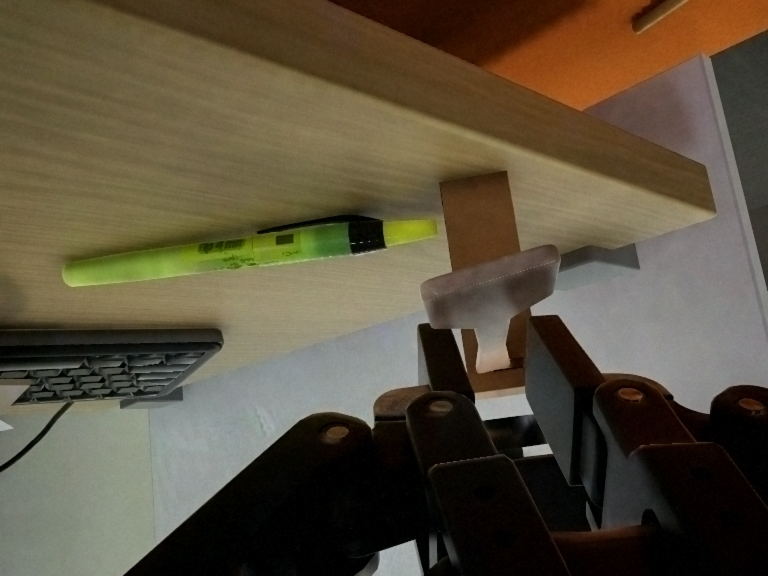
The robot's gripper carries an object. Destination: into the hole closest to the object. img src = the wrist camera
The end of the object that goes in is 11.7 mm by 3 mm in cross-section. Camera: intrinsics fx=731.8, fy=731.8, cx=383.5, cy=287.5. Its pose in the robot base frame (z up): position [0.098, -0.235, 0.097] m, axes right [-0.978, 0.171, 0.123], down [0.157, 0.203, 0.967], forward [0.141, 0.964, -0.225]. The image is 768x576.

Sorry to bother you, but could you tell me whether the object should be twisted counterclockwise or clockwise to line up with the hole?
Clockwise
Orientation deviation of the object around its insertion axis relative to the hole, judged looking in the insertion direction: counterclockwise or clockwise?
counterclockwise
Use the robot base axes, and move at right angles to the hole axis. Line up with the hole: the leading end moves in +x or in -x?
-x
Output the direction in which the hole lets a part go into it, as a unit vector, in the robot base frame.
[0.00, 1.00, 0.00]
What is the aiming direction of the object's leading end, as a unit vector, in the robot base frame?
[0.02, 1.00, -0.01]
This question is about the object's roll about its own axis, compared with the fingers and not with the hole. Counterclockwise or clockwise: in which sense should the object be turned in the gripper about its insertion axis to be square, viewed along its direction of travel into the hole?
Clockwise
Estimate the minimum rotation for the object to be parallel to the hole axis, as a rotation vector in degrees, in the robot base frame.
[0, 0, 1]
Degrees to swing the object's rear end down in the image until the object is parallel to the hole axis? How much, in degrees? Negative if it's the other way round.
0
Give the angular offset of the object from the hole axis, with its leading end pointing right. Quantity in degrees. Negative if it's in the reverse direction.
-1
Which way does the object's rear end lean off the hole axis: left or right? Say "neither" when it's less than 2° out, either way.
neither
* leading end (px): (492,365)
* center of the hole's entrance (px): (507,364)
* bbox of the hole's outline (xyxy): [489, 356, 526, 371]
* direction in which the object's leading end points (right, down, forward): [0.15, 0.20, 0.97]
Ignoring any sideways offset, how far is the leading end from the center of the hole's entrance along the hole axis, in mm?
Hard to tell when looking along the axis: about 0 to 22 mm. A look from the side would settle it.
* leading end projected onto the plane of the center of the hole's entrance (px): (493,366)
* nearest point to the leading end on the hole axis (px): (507,363)
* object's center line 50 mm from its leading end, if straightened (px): (487,347)
